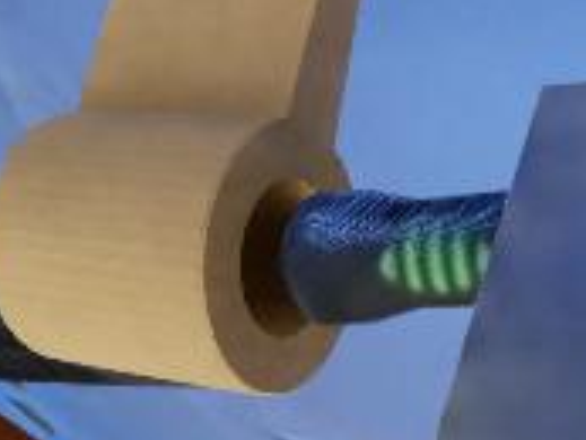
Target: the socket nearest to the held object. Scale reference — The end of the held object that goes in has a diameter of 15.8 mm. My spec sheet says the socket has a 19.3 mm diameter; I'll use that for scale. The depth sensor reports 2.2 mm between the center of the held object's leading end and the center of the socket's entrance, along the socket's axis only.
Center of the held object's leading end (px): (305, 260)
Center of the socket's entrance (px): (287, 258)
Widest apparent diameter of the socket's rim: 160 px
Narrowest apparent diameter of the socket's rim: 90 px
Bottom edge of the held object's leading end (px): (306, 317)
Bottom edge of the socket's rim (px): (280, 338)
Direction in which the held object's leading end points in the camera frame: [-0.93, 0.09, 0.36]
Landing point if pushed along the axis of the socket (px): (290, 259)
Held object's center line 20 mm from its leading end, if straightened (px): (452, 274)

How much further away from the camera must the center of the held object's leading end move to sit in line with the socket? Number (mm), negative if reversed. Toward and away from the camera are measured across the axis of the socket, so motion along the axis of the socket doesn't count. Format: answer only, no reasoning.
-0.5

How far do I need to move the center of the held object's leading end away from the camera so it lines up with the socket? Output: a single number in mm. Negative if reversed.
-0.5

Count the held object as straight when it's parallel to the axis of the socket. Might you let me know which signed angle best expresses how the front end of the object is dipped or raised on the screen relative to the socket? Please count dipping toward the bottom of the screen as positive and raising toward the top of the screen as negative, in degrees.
+8°
